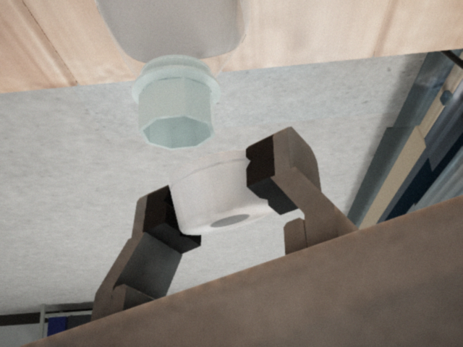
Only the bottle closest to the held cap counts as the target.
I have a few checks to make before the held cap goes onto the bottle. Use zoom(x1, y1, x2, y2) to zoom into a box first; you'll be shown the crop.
zoom(110, 40, 380, 310)
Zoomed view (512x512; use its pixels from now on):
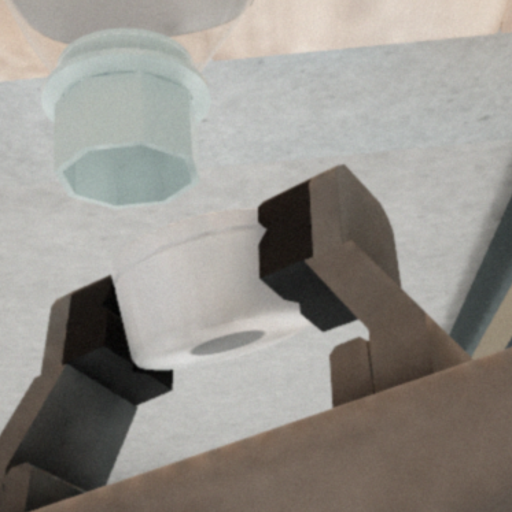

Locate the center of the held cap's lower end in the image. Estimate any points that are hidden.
(201, 245)

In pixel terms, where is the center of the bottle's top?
(128, 177)

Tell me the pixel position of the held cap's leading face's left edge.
(109, 267)

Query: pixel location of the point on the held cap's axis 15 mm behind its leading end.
(223, 329)

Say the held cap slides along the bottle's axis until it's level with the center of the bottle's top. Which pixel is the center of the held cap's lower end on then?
(196, 165)

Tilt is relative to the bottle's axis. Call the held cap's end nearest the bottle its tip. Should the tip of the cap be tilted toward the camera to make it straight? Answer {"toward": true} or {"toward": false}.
{"toward": false}

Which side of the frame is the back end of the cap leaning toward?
Right

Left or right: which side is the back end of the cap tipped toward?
Right

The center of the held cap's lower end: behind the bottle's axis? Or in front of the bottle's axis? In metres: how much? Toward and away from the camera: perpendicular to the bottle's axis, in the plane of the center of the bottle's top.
in front, 0.0036 m

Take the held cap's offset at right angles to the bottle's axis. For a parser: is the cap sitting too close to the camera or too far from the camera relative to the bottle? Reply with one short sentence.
It is too close to the camera.

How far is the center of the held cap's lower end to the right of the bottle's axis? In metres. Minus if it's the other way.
0.0121
